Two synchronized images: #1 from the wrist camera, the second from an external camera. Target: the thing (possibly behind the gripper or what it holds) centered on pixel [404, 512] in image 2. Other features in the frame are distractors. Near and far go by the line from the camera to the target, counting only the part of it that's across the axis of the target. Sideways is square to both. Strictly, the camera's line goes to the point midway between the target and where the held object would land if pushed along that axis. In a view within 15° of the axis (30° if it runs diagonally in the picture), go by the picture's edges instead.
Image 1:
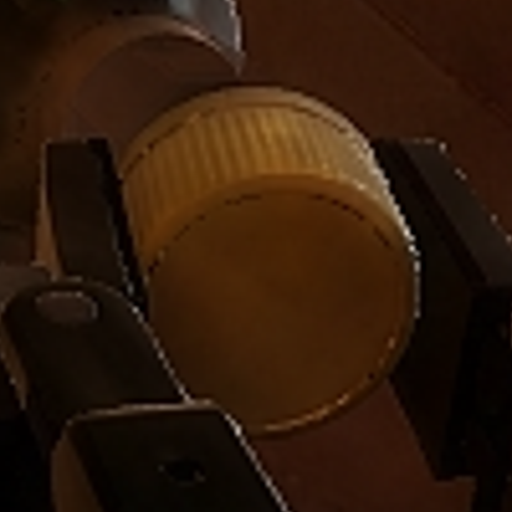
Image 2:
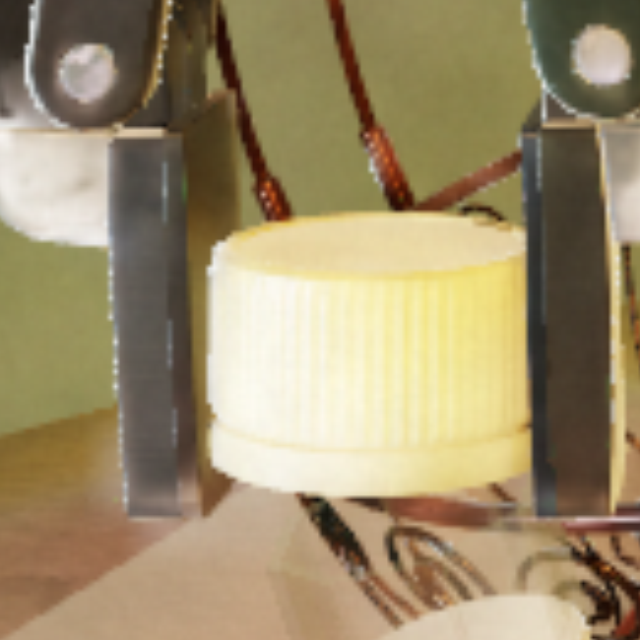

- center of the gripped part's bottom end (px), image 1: (242, 224)
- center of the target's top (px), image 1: (216, 180)
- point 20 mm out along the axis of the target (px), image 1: (292, 241)
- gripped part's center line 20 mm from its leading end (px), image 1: (271, 319)
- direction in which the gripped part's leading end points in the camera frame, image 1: [0.04, -0.46, 0.89]
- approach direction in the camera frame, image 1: [-0.22, -0.33, 0.92]
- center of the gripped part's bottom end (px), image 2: (382, 447)
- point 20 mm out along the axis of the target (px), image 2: (343, 321)
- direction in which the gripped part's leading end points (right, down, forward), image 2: [-0.01, 0.99, 0.14]
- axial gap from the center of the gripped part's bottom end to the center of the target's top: 5.7 mm
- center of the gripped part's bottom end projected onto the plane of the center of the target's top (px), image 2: (399, 500)
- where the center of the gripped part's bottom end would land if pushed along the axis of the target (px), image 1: (222, 207)
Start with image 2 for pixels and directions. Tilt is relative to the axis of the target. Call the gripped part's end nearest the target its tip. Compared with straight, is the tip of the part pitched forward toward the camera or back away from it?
The tip is pitched forward toward the camera.
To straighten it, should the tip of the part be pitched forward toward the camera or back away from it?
The tip should be pitched back away from the camera.
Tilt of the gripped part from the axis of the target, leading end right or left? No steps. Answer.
left
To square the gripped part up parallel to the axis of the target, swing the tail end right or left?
left
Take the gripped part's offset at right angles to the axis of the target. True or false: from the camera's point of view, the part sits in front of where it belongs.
False
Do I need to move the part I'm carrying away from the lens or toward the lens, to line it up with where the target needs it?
I need to move it toward the lens.
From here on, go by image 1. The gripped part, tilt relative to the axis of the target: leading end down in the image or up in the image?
up
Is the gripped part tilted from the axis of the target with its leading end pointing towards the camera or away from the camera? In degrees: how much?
away, 6.9°
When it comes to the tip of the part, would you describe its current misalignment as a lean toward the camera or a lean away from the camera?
Away
